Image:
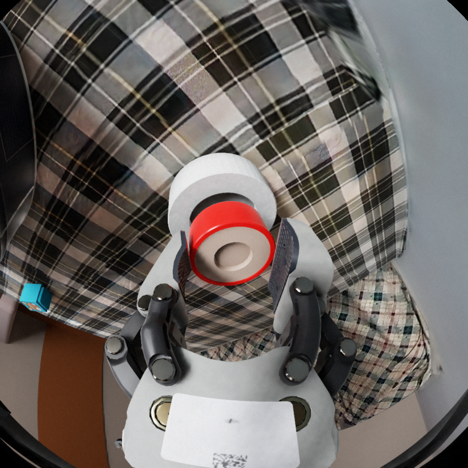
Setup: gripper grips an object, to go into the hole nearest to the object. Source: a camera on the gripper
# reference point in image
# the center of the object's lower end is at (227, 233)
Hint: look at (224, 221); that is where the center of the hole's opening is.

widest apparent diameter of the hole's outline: 69 px
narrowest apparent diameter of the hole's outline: 51 px
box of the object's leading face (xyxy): [189, 200, 263, 260]
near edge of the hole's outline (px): (217, 193)
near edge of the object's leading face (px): (219, 201)
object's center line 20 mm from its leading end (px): (232, 253)
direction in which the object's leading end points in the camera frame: [-0.19, -0.61, 0.77]
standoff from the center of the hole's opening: 18.8 mm
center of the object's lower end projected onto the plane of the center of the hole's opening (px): (222, 215)
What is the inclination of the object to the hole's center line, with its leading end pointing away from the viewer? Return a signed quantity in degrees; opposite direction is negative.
+7
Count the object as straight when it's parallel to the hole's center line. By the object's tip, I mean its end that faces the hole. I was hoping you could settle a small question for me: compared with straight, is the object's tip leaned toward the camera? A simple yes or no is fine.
No
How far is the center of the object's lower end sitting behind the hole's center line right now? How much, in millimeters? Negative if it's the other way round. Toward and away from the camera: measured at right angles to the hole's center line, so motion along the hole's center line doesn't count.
-5.9
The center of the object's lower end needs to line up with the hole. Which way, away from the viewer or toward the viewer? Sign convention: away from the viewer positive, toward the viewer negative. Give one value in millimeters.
+5.9
